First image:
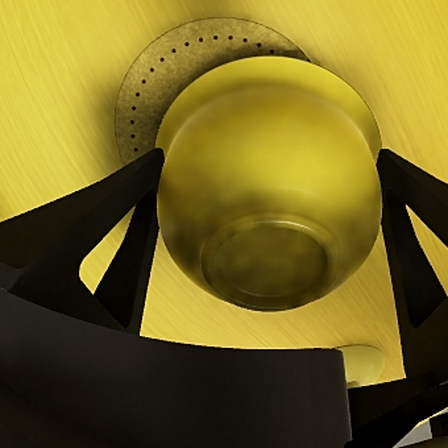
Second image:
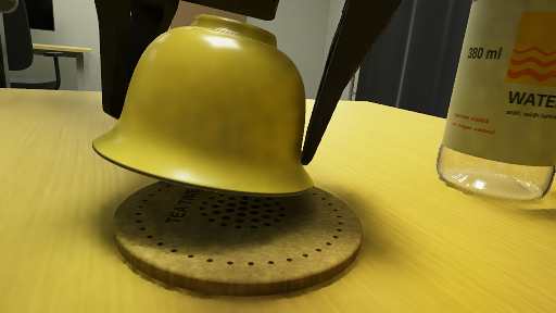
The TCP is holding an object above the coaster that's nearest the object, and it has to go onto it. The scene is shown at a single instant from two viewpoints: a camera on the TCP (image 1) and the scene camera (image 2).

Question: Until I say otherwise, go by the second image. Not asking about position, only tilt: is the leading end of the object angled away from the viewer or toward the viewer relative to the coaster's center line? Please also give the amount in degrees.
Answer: Toward, 5 degrees
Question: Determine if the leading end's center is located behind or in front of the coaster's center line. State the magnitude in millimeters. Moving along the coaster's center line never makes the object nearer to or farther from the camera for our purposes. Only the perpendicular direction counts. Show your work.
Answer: The second image: leading end at (209, 162), coaster at (242, 208)
The first image: leading end at (268, 170), coaster at (222, 130)
Let g be the gap along the axis, d the offset away from the second image's camera, and s the offset to the right in the second image
s ≈ -14.6 mm
In the second image it looks 19.1 mm out along the axis: 0.91 g + 0.41 d + 0.02 s = 19.1
In the first image it looks 15.9 mm out along the axis: 0.22 g + 0.95 d + 0.21 s = 15.9
Solving: g = 13.7 mm, d = 16.8 mm
So: Behind, 16.8 mm
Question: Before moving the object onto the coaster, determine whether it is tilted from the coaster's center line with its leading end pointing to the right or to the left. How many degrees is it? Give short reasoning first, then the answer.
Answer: Leading end at (209, 162)
50 mm back along its center line: (234, 44)
If it were straight, that would be at (214, 40)
The difference has a component of 19.6 px to the right
At about 2.54 px/mm, that's 19.6 / 2.54 = 7.7 mm
Its tail end leans asin(7.7 / 50) = 9° that way, so its leading end points to the left
So: Left, 9 degrees
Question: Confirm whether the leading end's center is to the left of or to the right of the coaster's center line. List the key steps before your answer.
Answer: Leading end at (209, 162), coaster at (242, 208)
Gap along the axis ≈ 13.8 mm
Pushed straight on, it lands at (208, 192)
Its miss has a component of 35.0 px to the left
Scale that way ≈ 2.4 px/mm
Offset = 35.0 / 2.4 = 14.6 mm
So: Left
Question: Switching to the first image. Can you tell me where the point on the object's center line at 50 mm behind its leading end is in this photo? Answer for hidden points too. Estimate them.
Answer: (268, 253)
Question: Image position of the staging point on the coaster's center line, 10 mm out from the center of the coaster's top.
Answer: (222, 136)
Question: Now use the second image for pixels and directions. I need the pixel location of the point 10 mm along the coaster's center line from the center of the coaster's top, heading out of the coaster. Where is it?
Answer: (244, 185)
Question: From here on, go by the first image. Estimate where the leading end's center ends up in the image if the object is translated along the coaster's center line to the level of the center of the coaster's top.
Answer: (264, 160)
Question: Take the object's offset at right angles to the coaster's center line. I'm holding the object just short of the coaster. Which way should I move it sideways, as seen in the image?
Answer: Left.
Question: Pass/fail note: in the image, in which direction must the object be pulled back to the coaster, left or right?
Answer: Left
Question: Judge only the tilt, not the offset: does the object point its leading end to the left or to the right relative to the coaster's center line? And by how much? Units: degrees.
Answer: Right, 9 degrees
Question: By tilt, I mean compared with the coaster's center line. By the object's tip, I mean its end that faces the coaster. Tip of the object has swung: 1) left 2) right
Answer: 2
